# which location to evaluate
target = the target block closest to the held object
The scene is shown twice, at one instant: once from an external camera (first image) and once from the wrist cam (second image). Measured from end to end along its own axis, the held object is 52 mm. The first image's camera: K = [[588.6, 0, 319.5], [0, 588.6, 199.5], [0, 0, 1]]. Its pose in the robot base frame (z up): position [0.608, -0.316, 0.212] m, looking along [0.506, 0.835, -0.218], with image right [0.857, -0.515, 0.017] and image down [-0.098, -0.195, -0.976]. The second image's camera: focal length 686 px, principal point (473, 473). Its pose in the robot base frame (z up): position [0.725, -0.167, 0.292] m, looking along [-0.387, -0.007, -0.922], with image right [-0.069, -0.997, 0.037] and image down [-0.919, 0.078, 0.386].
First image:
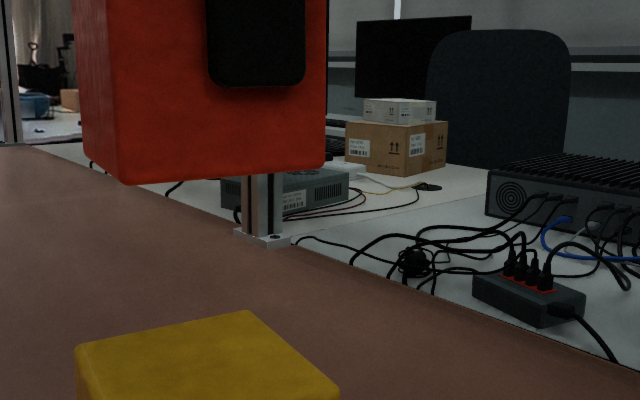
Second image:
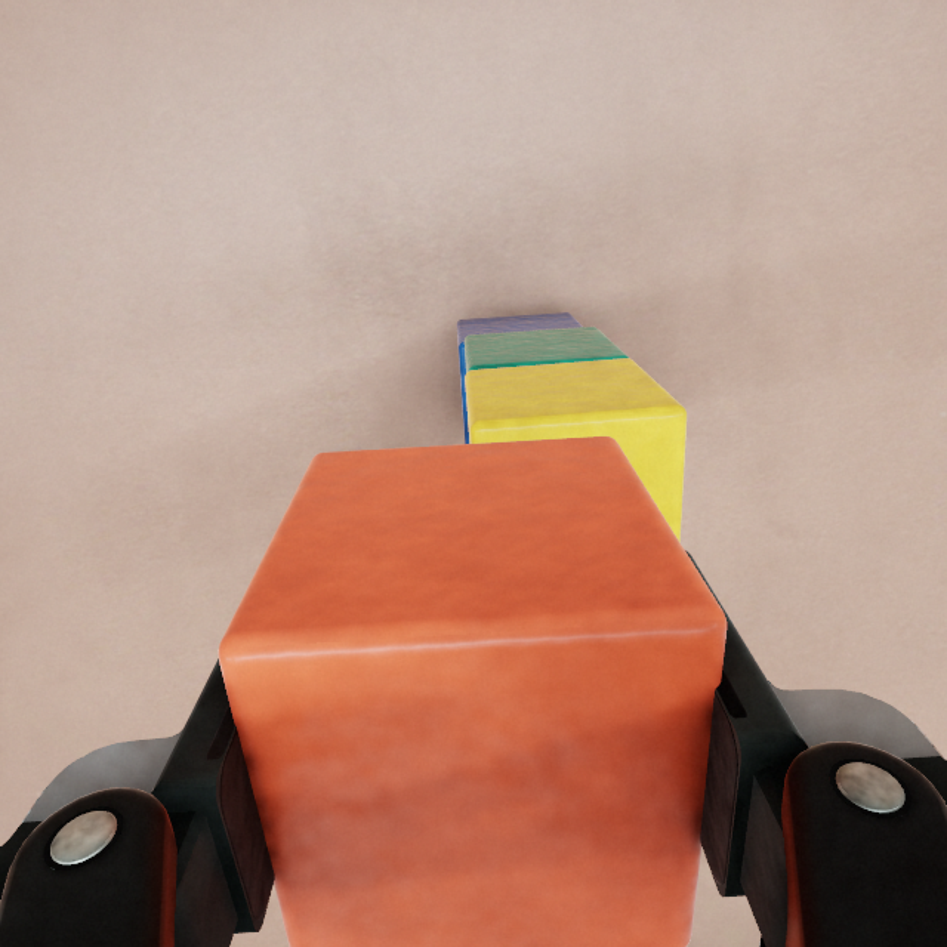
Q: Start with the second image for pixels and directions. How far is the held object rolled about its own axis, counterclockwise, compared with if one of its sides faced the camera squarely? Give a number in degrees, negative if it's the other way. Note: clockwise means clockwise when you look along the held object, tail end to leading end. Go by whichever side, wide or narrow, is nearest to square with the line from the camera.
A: 1
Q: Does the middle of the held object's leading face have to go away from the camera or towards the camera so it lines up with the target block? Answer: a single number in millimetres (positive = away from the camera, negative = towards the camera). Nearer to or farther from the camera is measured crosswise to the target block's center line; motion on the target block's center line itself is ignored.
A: 15.6
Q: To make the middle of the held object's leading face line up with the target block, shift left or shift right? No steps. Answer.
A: Right
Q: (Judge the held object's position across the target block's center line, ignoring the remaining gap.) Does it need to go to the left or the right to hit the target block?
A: right
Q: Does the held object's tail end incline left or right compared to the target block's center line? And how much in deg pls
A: 1° left
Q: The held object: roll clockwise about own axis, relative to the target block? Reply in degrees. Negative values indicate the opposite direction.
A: 1
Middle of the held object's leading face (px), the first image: (198, 163)
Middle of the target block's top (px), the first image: (199, 362)
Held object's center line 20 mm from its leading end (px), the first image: (195, 87)
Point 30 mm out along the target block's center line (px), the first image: (195, 239)
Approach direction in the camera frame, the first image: [-0.02, 0.98, 0.22]
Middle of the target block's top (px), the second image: (581, 511)
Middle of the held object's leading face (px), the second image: (472, 573)
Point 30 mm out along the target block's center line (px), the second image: (608, 577)
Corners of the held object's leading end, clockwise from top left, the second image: (312, 449), (615, 432), (607, 677), (350, 693)
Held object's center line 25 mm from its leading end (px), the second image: (476, 664)
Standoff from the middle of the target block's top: 42.5 mm
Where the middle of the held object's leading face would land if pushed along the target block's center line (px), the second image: (465, 479)
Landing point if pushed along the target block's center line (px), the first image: (203, 312)
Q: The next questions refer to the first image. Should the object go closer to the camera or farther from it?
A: Closer
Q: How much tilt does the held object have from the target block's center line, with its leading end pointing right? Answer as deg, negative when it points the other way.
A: 1
